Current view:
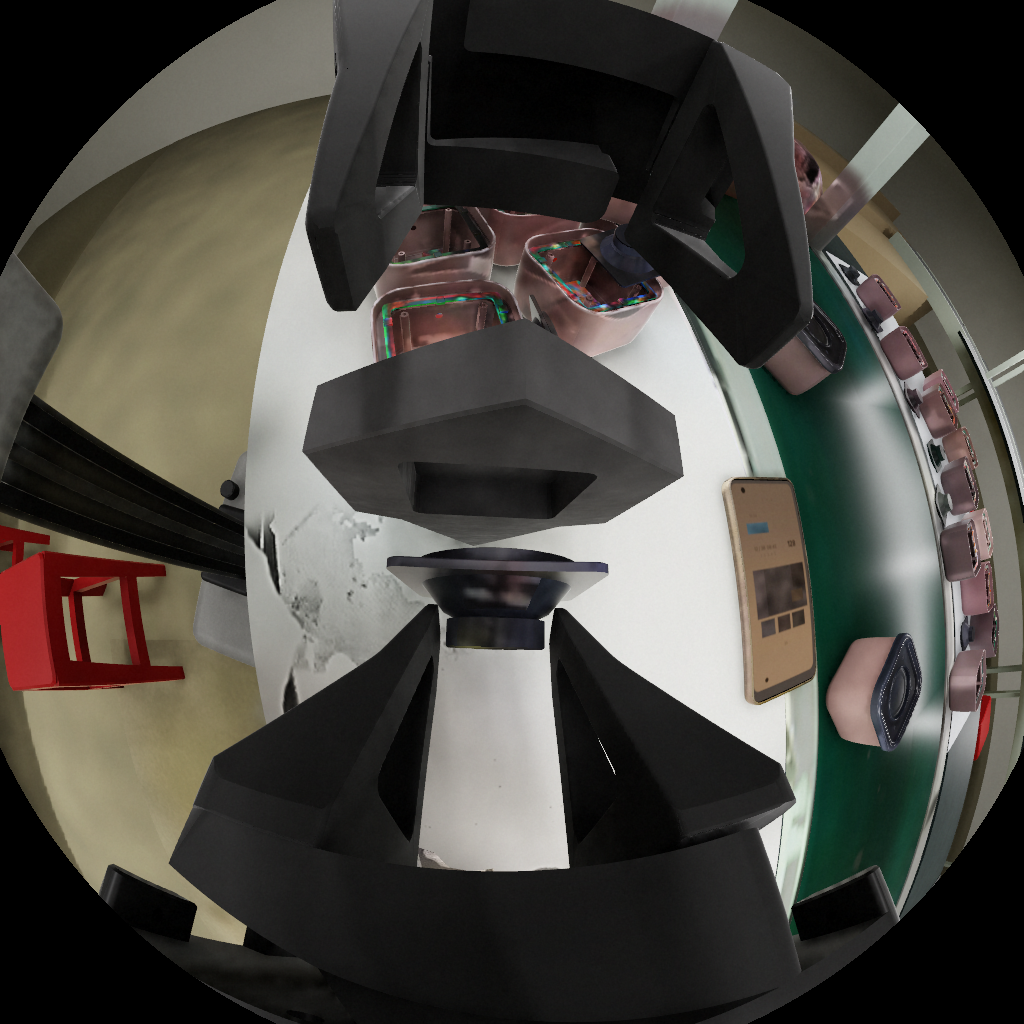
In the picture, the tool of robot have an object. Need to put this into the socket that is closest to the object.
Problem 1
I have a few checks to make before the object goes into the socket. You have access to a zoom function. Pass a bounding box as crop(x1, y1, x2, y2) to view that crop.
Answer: crop(280, 360, 760, 840)
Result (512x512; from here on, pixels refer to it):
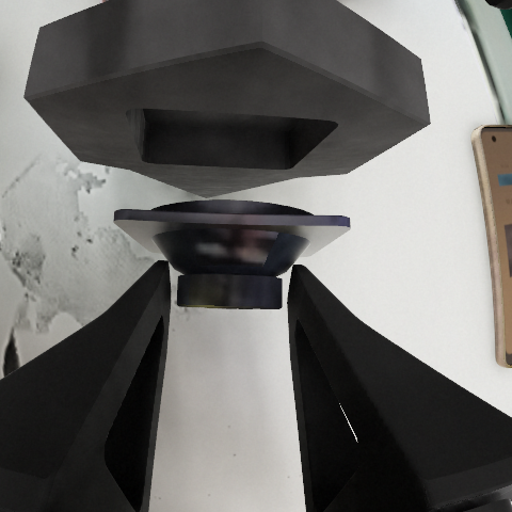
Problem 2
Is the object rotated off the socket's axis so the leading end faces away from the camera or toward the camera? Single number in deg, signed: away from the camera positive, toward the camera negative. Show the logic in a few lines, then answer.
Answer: If it were straight, the object would be seen about 83° from end-on
It's seen about 77° from end-on
Its back end leans 83 - 77 = 6° toward the camera, so its leading end points away from the camera
=> 6
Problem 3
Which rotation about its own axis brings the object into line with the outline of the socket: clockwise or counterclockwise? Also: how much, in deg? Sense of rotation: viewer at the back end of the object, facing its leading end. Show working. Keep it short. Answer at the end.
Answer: Across its leading end, its midline runs from (147, 215) to (315, 220)
Matched to the socket, that would run from (145, 213) to (313, 222)
So it's rolled about 6° counterclockwise
=> Clockwise, 6 degrees
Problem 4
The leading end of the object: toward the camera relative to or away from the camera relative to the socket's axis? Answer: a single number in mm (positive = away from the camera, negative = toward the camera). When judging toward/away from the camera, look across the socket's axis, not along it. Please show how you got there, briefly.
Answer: Leading end at (231, 218), socket at (224, 145)
Gap along the axis ≈ 22.4 mm
Pushed straight in, it lands at (233, 140)
Its miss has a component of 5.3 px toward the camera
Scale that way ≈ 1.0 px/mm
Offset = 5.3 / 1.0 = 5.3 mm
=> -5.3
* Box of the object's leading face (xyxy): [146, 195, 317, 233]
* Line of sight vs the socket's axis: 73 degrees
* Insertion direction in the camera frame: [0.01, -0.97, 0.25]
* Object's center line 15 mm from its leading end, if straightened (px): (230, 273)
